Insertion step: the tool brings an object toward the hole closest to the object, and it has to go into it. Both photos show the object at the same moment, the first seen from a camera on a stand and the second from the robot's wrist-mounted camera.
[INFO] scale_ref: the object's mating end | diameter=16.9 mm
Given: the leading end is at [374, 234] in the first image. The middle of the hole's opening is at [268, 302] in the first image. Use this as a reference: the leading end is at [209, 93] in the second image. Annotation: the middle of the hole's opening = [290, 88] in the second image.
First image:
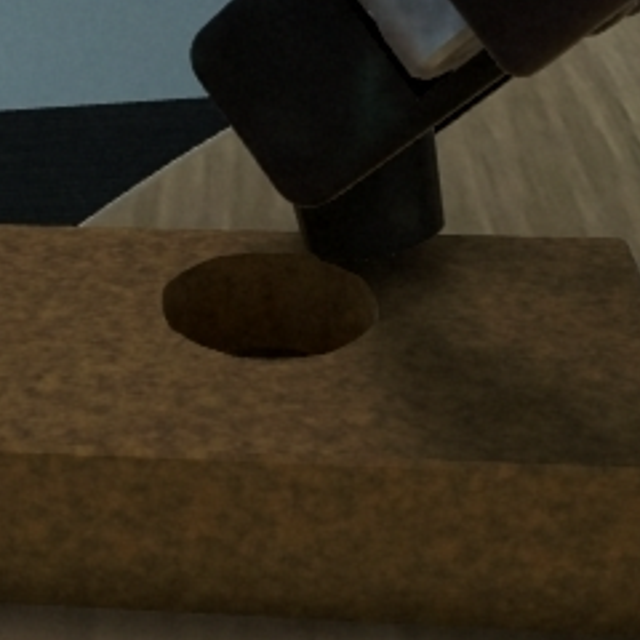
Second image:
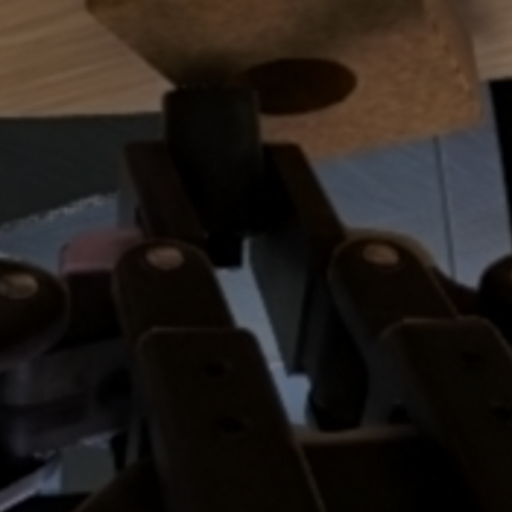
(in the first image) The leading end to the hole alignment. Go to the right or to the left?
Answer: Left
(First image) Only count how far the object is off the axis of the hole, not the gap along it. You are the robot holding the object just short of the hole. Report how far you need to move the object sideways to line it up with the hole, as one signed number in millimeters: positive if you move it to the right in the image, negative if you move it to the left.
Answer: -11.0 mm
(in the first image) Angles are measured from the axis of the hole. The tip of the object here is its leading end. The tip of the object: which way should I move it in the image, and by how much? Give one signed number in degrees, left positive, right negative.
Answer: 13°
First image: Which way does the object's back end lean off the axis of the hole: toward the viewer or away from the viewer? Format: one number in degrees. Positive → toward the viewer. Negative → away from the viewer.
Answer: -7
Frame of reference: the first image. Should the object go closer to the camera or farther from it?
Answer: Closer
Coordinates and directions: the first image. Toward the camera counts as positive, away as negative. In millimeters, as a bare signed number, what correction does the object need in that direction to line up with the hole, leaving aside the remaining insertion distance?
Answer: 10.7
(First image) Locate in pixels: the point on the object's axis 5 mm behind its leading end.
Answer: [365, 191]
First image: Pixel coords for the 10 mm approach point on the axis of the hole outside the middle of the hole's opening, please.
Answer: [269, 217]
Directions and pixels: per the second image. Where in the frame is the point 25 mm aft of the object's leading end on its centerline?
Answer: [212, 248]
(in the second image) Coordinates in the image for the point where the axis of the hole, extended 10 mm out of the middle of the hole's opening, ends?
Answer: [296, 143]
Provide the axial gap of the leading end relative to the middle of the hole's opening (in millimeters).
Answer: 3.1 mm
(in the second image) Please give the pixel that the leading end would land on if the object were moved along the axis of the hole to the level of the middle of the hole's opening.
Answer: [208, 76]
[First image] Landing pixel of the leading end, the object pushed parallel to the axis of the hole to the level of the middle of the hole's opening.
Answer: [373, 259]
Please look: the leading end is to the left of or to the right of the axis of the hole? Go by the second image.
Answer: Left
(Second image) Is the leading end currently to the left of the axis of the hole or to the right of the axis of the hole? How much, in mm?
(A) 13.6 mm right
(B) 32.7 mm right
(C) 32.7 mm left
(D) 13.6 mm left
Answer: D
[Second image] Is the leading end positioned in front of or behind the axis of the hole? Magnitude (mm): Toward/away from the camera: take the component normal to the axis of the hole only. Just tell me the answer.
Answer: In front, 7.2 mm
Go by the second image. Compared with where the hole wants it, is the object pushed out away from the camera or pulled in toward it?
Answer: Pulled in
